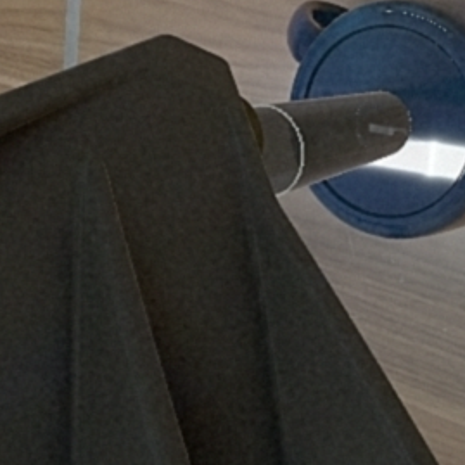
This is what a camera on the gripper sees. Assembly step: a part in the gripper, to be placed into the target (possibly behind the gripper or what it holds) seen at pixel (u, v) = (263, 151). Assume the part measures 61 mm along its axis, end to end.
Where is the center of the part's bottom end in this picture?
[227, 137]
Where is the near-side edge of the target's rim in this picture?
[300, 144]
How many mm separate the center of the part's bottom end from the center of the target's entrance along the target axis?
17.4 mm
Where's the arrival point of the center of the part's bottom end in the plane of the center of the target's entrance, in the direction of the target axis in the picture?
[285, 127]
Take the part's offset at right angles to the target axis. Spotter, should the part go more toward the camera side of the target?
No
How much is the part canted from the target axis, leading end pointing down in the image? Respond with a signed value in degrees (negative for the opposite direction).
0
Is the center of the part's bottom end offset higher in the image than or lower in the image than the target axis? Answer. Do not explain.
Higher
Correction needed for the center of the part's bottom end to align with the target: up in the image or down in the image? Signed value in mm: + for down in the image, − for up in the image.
3.7
